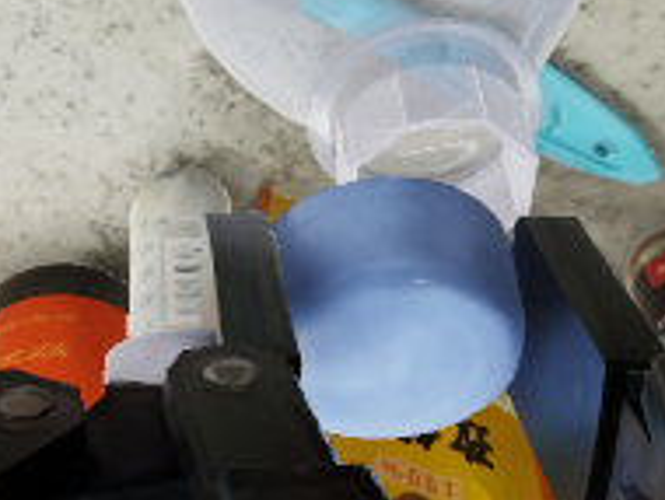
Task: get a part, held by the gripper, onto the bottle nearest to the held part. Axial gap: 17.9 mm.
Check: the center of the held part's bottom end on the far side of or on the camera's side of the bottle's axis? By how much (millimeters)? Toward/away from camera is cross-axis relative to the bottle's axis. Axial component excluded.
camera's side, 6 mm

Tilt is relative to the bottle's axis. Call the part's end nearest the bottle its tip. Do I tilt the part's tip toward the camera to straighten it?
No.

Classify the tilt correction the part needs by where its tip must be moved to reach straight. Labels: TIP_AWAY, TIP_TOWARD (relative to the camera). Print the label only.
TIP_AWAY
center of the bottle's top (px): (438, 192)
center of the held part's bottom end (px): (377, 269)
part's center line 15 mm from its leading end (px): (393, 363)
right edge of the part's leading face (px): (510, 246)
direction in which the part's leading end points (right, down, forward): [0.01, -0.72, 0.70]
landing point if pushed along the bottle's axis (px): (363, 174)
